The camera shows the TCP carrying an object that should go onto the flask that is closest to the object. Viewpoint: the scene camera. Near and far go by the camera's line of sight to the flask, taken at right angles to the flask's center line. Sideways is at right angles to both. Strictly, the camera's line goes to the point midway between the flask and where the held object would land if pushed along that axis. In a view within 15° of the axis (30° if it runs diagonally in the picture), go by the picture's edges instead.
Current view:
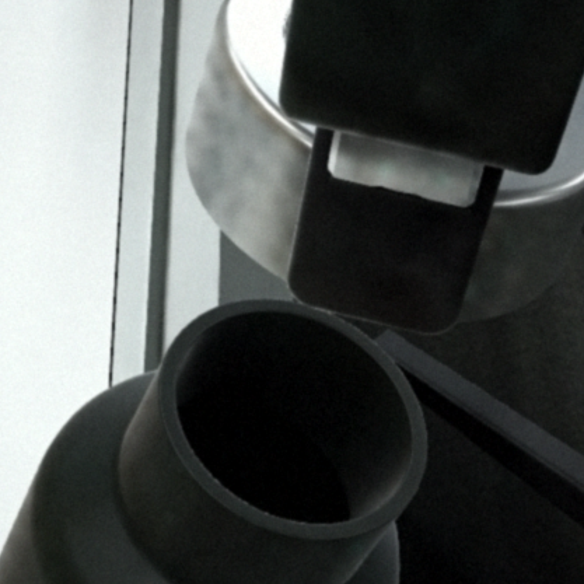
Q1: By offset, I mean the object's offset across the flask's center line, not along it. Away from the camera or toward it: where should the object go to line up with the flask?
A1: Away from it
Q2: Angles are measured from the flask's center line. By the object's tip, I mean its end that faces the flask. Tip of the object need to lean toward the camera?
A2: No
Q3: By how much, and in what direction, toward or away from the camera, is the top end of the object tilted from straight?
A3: 6° away from the camera
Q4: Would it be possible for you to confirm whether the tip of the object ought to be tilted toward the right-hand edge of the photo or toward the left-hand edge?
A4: It ought to be tilted toward the left-hand edge.
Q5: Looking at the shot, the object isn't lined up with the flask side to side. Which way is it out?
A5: Left
